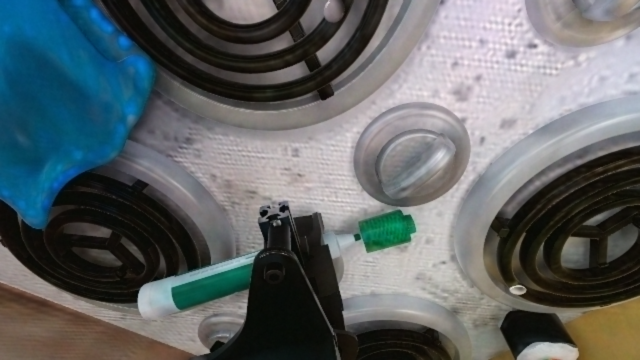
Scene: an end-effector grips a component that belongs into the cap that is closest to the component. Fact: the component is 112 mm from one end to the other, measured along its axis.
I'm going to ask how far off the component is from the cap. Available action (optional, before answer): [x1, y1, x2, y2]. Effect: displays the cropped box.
[300, 170, 400, 270]
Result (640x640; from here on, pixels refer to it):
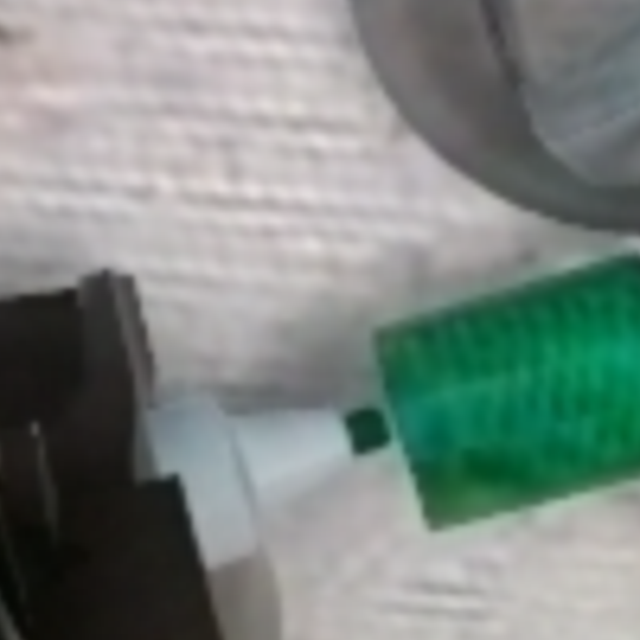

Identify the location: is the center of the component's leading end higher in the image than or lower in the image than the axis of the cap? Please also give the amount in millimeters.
Higher, 0.7 mm

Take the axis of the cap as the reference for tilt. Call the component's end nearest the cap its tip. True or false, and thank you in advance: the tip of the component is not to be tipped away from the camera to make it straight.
True

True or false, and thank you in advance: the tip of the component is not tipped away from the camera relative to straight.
False
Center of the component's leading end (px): (384, 424)
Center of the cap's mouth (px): (397, 430)

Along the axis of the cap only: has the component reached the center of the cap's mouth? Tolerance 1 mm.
Yes
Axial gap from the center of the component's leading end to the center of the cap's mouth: 0.9 mm
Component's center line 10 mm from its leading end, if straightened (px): (270, 456)
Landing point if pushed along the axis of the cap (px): (395, 422)
